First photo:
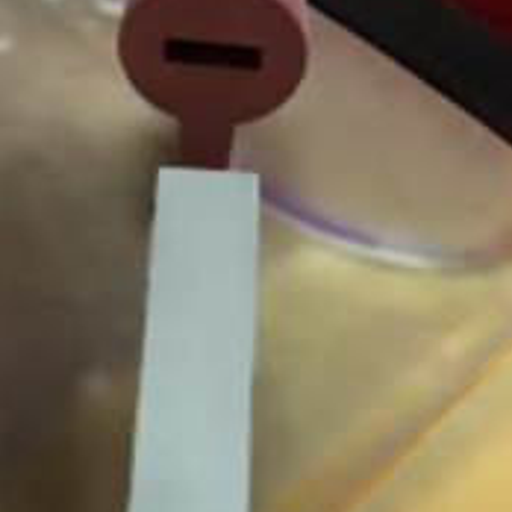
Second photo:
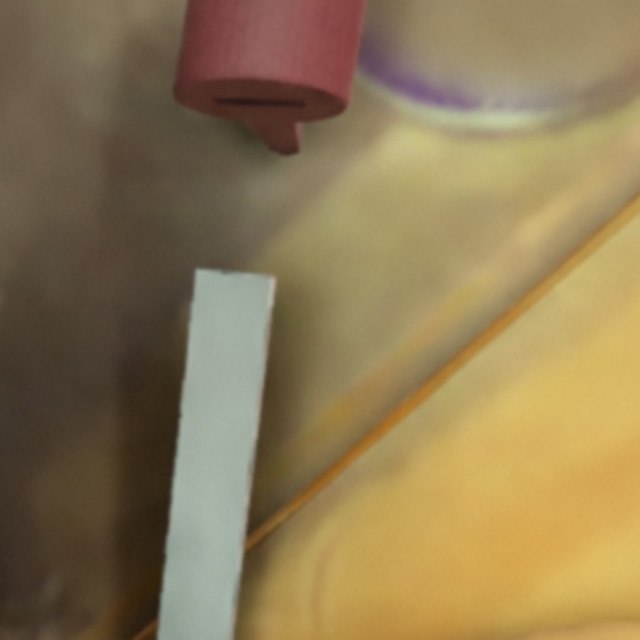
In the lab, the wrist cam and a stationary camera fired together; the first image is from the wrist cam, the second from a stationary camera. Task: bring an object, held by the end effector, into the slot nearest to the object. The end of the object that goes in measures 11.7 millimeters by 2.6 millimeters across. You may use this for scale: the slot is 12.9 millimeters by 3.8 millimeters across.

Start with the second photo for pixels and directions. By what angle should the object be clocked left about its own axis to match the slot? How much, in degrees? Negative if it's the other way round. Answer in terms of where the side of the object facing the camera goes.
-2

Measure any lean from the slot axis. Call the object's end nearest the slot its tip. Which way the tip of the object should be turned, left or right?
It should be turned to the right.

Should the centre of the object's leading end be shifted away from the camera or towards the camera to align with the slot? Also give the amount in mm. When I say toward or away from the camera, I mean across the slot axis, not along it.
towards, 2 mm

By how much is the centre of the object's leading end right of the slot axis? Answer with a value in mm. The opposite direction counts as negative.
1

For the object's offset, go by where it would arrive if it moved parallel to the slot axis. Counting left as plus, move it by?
1 mm

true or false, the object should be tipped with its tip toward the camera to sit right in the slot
false

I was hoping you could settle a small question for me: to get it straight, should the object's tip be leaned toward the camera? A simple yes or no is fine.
No

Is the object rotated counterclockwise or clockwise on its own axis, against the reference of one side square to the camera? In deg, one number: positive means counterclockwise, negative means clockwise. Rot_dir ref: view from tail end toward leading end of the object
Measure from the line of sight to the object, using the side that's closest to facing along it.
12

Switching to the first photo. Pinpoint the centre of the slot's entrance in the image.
(212, 54)

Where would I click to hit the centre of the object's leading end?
(207, 175)

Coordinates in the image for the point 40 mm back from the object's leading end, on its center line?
(189, 474)

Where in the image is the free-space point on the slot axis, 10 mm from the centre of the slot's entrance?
(209, 93)

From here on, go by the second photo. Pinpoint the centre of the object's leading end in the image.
(235, 271)

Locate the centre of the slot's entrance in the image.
(257, 102)

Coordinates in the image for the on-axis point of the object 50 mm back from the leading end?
(199, 584)

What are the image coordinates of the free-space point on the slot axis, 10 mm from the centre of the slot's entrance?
(245, 170)

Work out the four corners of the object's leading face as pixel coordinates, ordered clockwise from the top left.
(193, 268), (198, 267), (277, 275), (274, 276)

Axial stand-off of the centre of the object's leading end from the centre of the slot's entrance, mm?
25 mm

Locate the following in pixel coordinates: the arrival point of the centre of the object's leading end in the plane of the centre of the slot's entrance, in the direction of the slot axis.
(262, 106)

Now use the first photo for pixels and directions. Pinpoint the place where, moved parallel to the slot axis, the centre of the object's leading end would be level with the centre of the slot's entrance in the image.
(215, 67)

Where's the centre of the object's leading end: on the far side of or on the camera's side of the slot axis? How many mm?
far side, 2 mm

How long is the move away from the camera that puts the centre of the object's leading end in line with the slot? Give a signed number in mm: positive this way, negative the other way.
-2

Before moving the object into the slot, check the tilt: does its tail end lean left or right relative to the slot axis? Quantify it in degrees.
right, 1 degree
